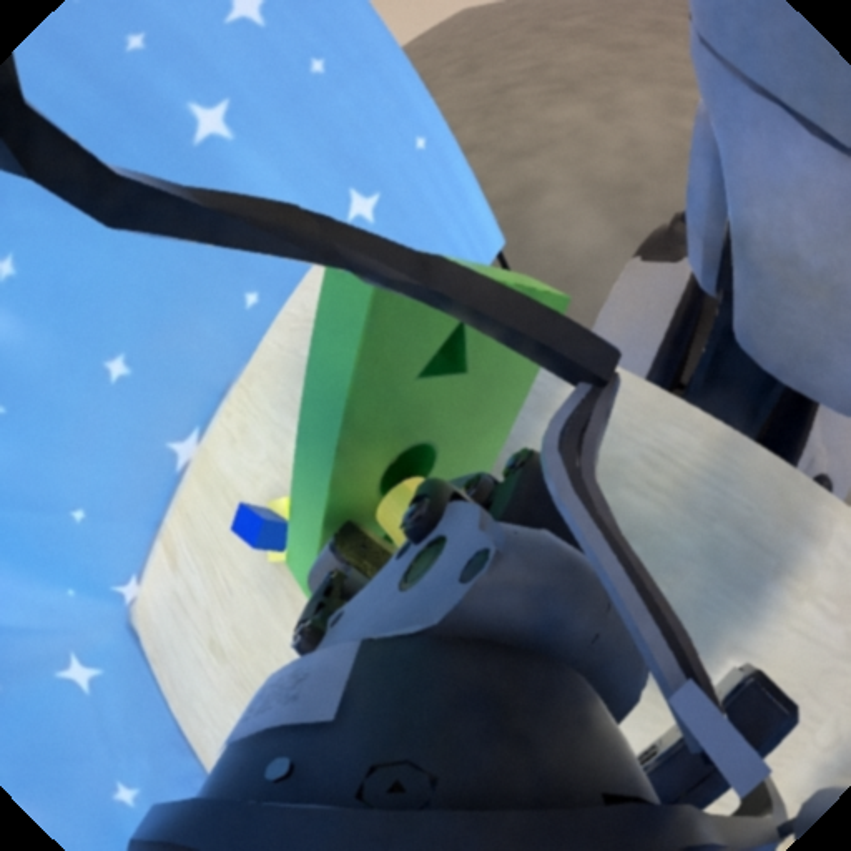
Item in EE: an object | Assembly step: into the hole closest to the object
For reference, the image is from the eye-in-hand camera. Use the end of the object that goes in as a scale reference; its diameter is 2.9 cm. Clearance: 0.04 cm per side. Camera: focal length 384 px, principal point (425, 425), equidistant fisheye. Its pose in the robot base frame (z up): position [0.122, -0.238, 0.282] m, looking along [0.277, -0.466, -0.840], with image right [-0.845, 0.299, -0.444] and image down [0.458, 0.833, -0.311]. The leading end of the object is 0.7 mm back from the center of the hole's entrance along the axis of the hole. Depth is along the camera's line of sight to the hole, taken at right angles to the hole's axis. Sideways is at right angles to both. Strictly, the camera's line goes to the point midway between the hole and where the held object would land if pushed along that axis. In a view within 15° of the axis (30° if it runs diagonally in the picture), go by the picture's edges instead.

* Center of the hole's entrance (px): (408, 472)
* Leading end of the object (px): (402, 501)
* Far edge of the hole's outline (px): (419, 485)
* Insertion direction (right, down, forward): [-0.63, -0.56, 0.54]
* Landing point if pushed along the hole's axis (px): (401, 500)

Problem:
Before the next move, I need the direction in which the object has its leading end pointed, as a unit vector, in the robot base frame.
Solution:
[0.43, -0.90, -0.02]

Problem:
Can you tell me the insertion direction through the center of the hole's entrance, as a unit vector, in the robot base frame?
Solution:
[0.42, -0.91, 0.00]

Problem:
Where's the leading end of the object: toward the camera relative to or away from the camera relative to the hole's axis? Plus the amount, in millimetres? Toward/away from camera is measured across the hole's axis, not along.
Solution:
Away, 14.4 mm

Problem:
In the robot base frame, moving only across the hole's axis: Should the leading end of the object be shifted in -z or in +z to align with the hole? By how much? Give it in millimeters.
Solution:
+z, 11.4 mm

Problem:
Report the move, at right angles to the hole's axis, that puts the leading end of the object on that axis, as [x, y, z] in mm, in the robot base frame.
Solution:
[-12.3, -5.7, 11.4]
